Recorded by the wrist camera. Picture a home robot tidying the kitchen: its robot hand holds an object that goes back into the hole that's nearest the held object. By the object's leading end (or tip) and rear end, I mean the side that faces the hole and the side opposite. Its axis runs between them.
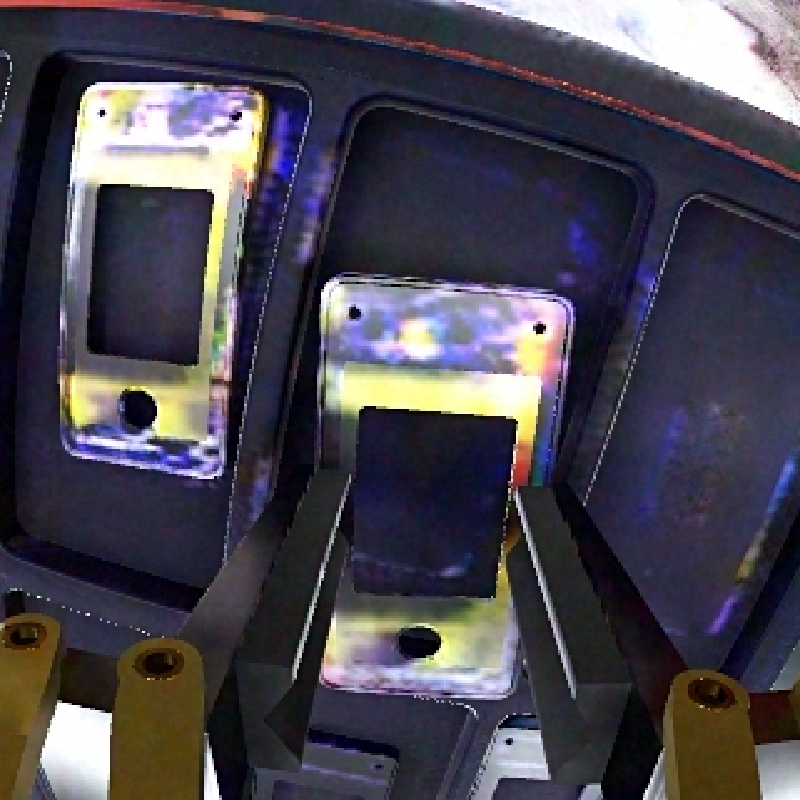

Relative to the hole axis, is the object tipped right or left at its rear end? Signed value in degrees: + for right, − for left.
0
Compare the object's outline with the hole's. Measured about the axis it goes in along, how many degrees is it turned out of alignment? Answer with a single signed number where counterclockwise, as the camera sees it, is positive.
+9 degrees
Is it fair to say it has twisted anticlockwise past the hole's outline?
Yes
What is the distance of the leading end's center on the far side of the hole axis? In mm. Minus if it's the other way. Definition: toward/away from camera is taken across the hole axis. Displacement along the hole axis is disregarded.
14
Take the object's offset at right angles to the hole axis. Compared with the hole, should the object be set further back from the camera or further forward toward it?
Further forward
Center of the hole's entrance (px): (431, 424)
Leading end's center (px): (430, 507)
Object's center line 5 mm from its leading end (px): (430, 517)
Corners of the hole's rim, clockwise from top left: (353, 83), (667, 175), (496, 681), (243, 629)
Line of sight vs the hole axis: 18 degrees
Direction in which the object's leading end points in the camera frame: [-0.06, -0.30, 0.95]
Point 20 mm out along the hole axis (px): (431, 452)
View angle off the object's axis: 25 degrees
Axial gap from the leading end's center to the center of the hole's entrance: 18 mm
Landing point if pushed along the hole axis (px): (430, 476)
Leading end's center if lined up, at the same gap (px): (431, 450)
